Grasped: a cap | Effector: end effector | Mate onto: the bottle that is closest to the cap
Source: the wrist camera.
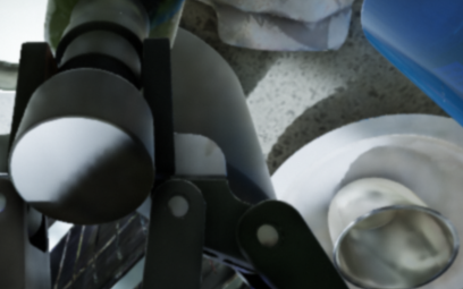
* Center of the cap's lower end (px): (89, 119)
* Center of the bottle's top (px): (95, 93)
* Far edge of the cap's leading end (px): (79, 166)
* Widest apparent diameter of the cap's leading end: 124 px
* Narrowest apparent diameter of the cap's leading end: 100 px
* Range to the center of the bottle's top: 13.3 cm
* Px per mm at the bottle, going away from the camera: 3.1
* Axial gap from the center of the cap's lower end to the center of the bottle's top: 1.97 cm
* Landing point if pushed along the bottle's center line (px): (97, 82)
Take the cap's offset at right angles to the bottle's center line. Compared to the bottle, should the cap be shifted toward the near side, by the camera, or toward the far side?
Toward the far side, 3.5 mm.
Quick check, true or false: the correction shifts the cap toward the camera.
False
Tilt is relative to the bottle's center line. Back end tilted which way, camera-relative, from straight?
Away from the camera.
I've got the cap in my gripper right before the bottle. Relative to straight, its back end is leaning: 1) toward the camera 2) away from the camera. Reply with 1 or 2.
2
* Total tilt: 4.6 deg
